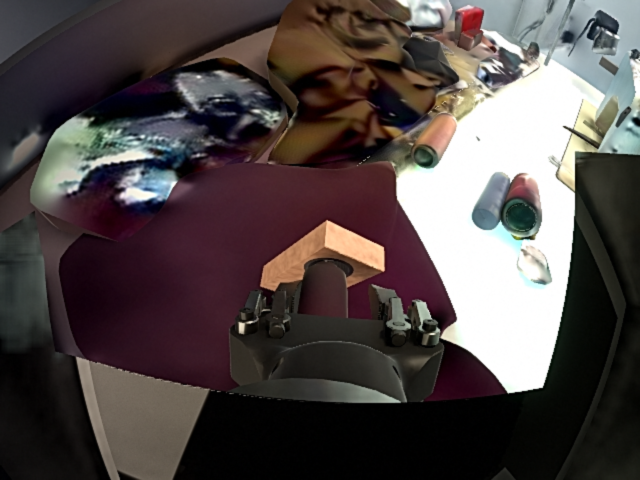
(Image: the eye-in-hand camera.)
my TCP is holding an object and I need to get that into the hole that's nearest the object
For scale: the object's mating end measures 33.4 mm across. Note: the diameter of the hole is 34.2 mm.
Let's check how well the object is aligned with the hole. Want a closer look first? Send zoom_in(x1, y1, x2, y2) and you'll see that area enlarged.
zoom_in(250, 220, 380, 350)
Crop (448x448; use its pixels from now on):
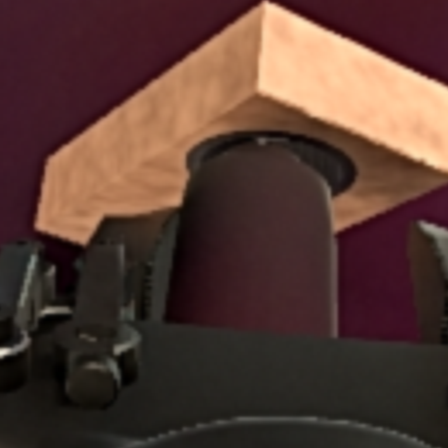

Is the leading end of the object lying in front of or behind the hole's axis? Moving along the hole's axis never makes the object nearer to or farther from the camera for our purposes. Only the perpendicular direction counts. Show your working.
Leading end at [260, 165], hole at [270, 170]
Gap along the axis ≈ 6.6 mm
Pushed straight in, it lands at [263, 139]
Its miss has a component of 30.3 px toward the viewer
Scale that way ≈ 1.91 px/mm
Offset = 30.3 / 1.91 = 15.9 mm
So: In front

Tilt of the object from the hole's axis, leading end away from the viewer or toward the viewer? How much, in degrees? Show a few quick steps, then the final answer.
If it were straight, the object would be seen about 64° from end-on
It's seen about 51° from end-on
Its rear end leans 64 - 51 = 13° toward the viewer, so its leading end points away from the viewer
So: Away, 13°

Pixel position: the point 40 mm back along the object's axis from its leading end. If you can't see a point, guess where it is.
[247, 319]

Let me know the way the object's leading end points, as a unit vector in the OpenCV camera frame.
[0.08, -0.72, 0.69]

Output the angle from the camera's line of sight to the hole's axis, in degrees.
64°

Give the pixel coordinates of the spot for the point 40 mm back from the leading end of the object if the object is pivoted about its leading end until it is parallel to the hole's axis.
[245, 336]
